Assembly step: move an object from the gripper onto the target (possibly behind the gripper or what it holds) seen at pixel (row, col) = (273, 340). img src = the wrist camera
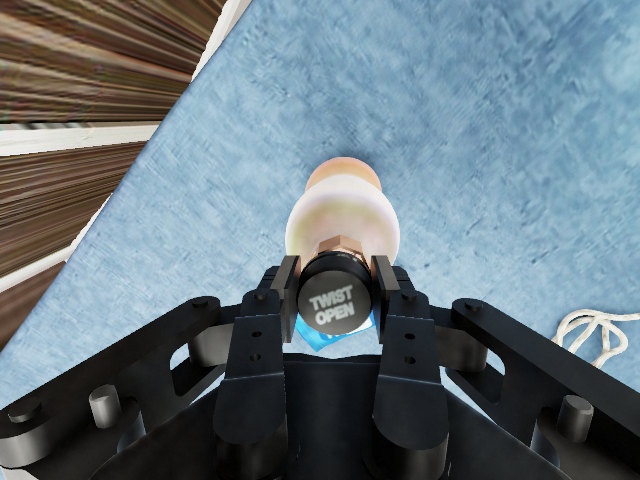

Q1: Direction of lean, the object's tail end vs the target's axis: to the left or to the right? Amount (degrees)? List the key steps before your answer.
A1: Leading end at [335, 285]
10 mm back along its center line: [335, 295]
If it were straight, that would be at [335, 296]
The difference has a component of 0.1 px to the left
At about 2.39 px/mm, that's 0.1 / 2.39 = 0.0 mm
Its tail end leans asin(0.0 / 10) = 0° that way
=> 0 deg
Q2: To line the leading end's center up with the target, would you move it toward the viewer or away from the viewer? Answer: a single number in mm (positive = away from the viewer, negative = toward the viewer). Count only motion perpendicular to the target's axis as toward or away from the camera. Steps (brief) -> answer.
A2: Leading end at [335, 285], target at [340, 273]
Gap along the axis ≈ 2.0 mm
Pushed straight on, it lands at [335, 283]
Its miss has a component of 9.8 px away from the viewer
Scale that way ≈ 2.02 px/mm
Offset = 9.8 / 2.02 = 4.9 mm
=> -4.9
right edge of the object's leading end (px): [372, 285]
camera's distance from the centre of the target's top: 15.5 cm
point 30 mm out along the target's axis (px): [340, 308]
